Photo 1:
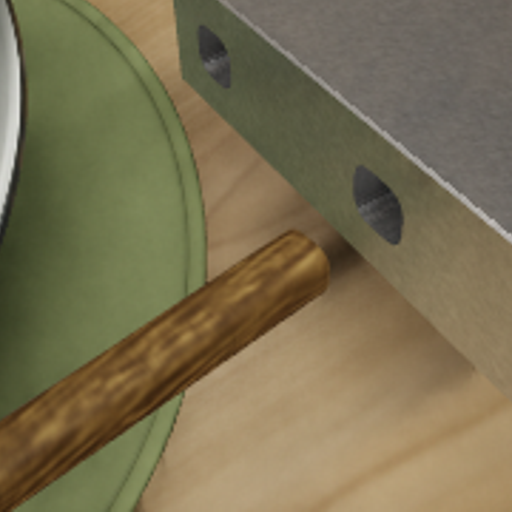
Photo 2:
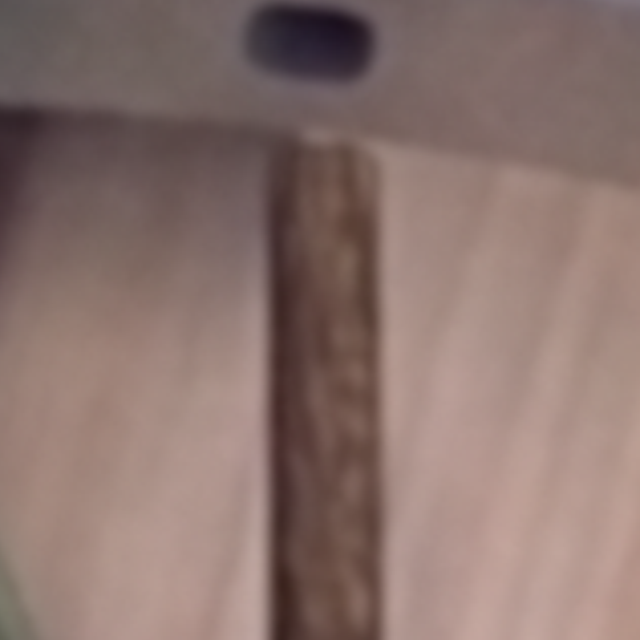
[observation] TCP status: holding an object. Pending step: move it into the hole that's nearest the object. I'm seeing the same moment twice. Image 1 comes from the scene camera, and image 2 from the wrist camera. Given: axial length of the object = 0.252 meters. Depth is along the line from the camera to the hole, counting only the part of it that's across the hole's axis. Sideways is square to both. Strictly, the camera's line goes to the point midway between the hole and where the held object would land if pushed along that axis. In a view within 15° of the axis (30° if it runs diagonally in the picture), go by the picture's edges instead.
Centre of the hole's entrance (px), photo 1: [377, 205]
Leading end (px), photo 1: [310, 257]
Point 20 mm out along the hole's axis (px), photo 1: [240, 278]
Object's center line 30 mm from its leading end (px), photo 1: [93, 405]
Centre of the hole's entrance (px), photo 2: [309, 43]
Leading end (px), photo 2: [322, 167]
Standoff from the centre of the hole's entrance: 11.8 mm
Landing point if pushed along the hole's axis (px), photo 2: [342, 45]
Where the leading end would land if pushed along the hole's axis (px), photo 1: [389, 214]
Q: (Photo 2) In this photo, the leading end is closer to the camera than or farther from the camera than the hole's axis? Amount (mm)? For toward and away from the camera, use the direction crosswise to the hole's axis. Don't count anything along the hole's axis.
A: Closer, 0.4 mm
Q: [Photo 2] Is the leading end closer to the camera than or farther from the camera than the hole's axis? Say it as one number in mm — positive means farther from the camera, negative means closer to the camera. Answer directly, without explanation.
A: -0.4
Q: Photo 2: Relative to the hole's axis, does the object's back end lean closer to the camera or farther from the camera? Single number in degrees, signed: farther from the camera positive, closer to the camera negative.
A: -1
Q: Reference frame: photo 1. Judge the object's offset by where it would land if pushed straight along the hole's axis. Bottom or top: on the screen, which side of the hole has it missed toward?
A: bottom
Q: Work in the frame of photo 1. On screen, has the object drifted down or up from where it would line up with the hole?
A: Down
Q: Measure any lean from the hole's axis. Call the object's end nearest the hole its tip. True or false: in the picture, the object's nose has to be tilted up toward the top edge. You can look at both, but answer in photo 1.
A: False
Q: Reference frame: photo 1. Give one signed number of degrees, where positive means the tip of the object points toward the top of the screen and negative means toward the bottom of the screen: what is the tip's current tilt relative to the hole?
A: 5
